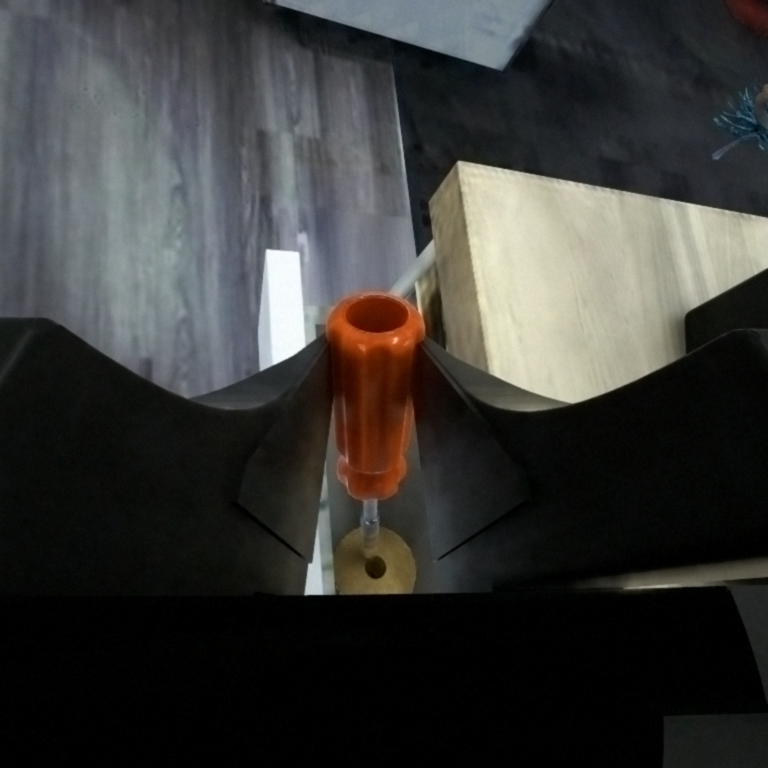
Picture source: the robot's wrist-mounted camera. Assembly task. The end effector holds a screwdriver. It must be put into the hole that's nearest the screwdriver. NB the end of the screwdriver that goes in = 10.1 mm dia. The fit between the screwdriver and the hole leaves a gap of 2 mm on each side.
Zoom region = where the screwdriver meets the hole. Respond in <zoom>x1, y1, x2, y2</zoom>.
<zoom>330, 500, 430, 600</zoom>
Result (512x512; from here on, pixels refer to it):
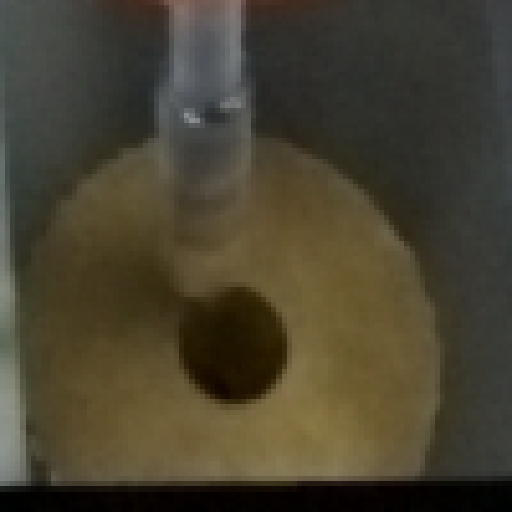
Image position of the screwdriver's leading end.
(199, 298)
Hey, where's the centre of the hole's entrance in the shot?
(232, 343)
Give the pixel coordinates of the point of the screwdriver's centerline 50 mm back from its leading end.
(203, 123)
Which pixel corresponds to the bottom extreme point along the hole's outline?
(232, 403)
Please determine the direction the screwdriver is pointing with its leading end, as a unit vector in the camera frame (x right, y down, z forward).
[-0.04, 0.70, 0.72]
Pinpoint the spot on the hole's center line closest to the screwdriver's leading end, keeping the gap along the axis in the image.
(236, 337)
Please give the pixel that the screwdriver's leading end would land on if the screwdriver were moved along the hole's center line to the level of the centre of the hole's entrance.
(196, 303)
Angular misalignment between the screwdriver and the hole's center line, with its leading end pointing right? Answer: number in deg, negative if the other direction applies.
12.1
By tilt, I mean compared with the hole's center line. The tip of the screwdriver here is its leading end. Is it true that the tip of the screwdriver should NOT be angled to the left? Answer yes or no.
no
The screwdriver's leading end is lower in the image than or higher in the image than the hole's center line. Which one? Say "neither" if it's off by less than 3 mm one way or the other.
Higher
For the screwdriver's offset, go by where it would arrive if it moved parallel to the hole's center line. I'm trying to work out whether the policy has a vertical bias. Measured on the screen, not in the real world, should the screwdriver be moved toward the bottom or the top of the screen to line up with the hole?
Bottom
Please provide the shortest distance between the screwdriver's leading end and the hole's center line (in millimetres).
6.5 mm
